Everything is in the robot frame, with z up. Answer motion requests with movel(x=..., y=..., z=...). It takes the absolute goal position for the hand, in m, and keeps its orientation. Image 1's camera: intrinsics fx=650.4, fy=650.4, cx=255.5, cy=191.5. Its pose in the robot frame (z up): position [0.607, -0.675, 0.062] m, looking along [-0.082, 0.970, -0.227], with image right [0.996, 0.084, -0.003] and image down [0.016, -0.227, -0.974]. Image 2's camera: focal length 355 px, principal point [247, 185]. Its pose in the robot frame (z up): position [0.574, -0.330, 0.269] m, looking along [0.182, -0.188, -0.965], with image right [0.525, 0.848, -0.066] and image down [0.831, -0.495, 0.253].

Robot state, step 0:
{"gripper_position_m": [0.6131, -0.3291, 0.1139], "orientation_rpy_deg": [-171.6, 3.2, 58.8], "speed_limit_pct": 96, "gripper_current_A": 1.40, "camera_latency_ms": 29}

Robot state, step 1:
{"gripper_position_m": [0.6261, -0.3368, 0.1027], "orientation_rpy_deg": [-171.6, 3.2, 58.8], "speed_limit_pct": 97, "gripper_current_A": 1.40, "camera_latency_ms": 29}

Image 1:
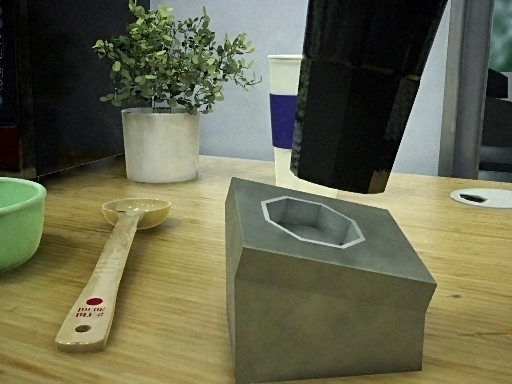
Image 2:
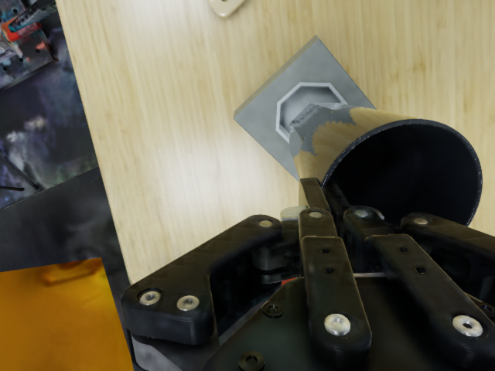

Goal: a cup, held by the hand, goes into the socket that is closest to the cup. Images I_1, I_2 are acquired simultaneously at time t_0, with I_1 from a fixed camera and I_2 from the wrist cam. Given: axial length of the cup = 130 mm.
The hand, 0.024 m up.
movel(x=0.6261, y=-0.3368, z=0.1267)
